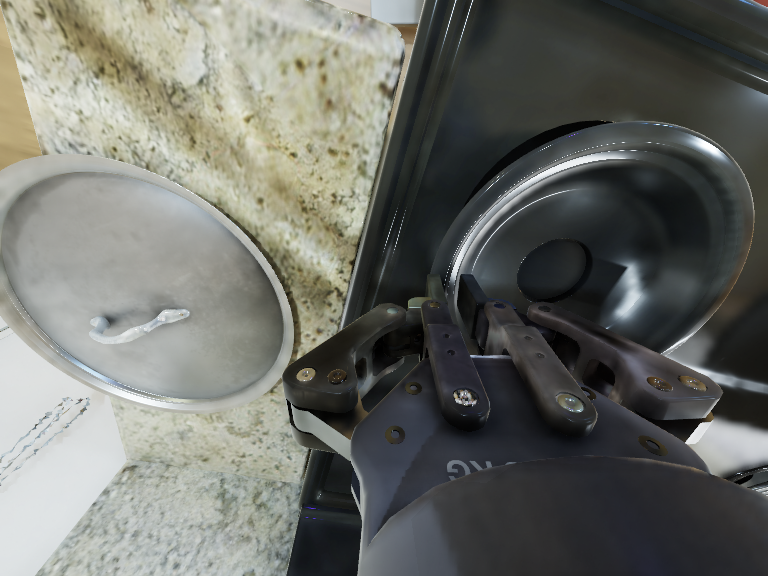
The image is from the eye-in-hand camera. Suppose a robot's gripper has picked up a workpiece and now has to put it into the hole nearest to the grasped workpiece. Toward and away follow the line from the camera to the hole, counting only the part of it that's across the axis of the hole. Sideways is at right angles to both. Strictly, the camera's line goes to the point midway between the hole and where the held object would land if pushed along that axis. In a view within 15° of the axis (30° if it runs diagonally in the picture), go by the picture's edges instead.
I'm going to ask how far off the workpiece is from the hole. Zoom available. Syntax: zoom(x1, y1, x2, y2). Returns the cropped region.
zoom(318, 0, 768, 450)
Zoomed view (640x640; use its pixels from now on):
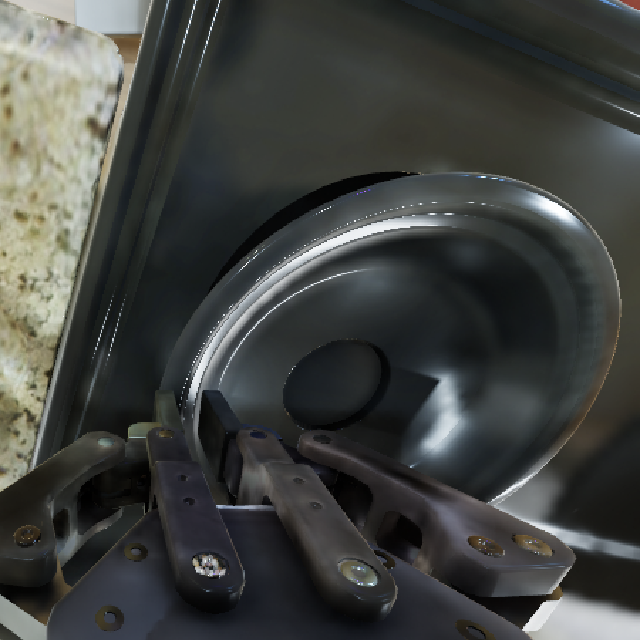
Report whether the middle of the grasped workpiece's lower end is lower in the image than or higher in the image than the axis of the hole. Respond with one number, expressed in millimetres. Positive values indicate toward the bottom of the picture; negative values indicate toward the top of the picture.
16.5
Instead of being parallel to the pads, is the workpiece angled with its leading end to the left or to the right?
left
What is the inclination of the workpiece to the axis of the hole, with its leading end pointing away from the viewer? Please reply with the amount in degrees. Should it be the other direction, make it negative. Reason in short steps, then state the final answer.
Leading end at [330, 384]
30 mm back along its center line: [367, 412]
If it were straight, that would be at [365, 413]
The difference has a component of 0.6 px away from the viewer
At about 1.88 px/mm, that's 0.6 / 1.88 = 0.3 mm
Its tail end leans asin(0.3 / 30) = 1° that way, so its leading end points toward the viewer
Answer: -1
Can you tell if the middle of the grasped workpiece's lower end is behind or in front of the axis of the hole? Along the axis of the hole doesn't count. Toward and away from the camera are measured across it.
in front
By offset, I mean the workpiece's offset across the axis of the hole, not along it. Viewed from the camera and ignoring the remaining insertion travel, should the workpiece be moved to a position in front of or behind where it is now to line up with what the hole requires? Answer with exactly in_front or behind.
behind
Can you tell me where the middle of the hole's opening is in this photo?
[339, 347]
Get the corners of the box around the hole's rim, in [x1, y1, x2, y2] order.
[188, 171, 508, 469]
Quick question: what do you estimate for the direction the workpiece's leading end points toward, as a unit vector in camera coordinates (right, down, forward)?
[-0.02, -0.47, 0.88]
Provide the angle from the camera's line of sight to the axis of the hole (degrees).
36°
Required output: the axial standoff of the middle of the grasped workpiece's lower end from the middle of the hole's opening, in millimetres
26.1 mm
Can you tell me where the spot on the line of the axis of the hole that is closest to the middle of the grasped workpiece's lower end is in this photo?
[367, 366]
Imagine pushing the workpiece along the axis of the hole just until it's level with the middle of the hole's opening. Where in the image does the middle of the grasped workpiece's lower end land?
[306, 364]
